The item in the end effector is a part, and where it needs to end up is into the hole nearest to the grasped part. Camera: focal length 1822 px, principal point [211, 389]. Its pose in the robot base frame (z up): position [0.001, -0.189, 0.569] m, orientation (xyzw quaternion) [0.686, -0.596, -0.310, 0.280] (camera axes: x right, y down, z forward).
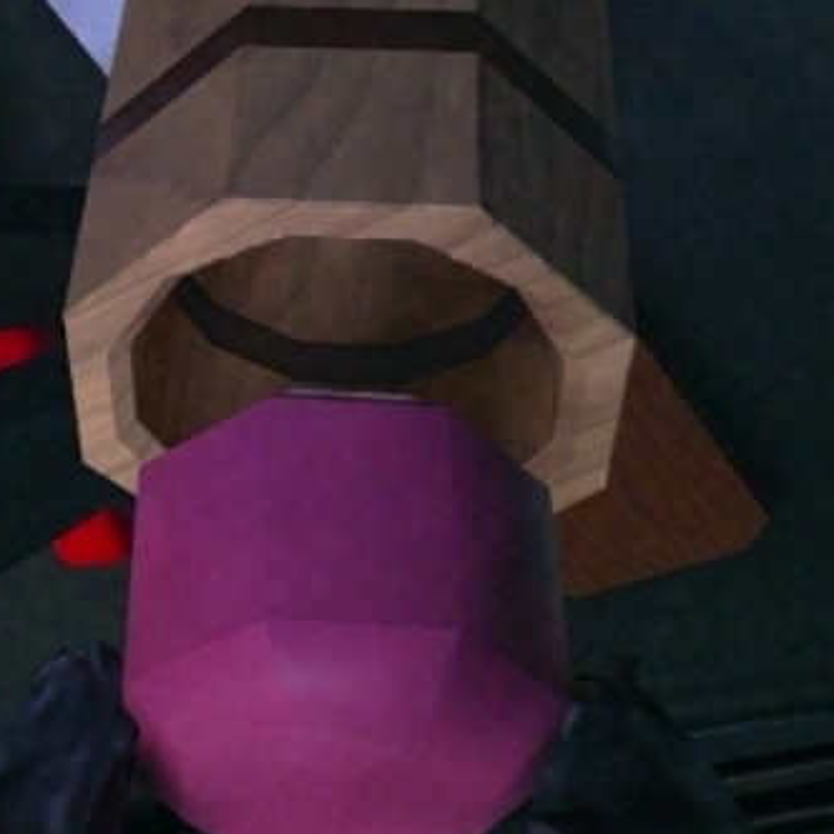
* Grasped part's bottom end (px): [335, 473]
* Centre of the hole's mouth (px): [344, 403]
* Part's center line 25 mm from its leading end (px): [340, 804]
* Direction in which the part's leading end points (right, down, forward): [0.03, -0.78, 0.63]
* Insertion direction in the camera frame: [0.09, -0.75, 0.65]
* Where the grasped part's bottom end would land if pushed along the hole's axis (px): [343, 338]
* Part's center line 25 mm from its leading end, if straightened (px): [316, 797]
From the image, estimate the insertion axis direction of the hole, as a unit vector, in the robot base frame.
[0.00, 0.00, -1.00]
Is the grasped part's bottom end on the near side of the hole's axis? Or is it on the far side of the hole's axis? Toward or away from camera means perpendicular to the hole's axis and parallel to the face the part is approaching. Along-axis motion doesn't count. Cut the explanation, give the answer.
Near side
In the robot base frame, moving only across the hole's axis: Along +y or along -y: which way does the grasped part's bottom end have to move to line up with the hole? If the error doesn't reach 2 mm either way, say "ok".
ok
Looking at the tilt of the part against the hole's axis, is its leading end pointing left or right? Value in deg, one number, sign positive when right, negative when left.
-3.4
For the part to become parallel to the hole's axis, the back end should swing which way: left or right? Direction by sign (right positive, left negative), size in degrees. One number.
-3.4
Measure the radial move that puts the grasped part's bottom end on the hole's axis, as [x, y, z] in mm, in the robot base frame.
[-7.2, -1.2, 0.0]
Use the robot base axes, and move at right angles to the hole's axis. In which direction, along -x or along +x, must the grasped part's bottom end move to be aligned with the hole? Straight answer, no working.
-x
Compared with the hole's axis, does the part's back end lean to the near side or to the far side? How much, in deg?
Far side, 1.9°
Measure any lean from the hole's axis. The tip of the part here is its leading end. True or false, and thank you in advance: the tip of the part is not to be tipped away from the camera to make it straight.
False
